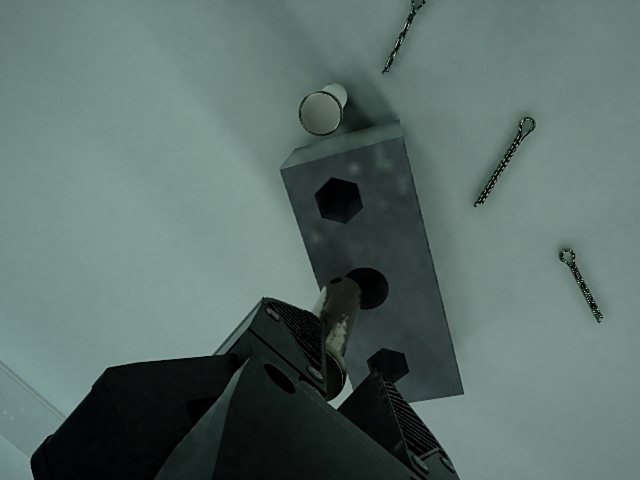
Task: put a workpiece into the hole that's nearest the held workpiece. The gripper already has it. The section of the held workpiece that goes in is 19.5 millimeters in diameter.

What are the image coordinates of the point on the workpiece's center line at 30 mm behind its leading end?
(329, 326)

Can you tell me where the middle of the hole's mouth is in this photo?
(364, 288)

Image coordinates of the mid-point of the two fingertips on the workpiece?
(314, 361)

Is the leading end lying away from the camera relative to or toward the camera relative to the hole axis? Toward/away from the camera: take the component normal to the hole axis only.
Toward

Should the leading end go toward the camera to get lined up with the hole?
No

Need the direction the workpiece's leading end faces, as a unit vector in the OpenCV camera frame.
[0.23, -0.34, 0.91]

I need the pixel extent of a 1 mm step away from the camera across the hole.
1.8

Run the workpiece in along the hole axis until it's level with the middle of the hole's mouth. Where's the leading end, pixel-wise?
(344, 281)

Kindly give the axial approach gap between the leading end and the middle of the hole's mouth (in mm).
14.4 mm

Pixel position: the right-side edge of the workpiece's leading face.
(362, 298)

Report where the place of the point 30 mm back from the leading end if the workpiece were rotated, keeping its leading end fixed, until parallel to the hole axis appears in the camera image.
(337, 329)

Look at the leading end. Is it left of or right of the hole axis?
Left
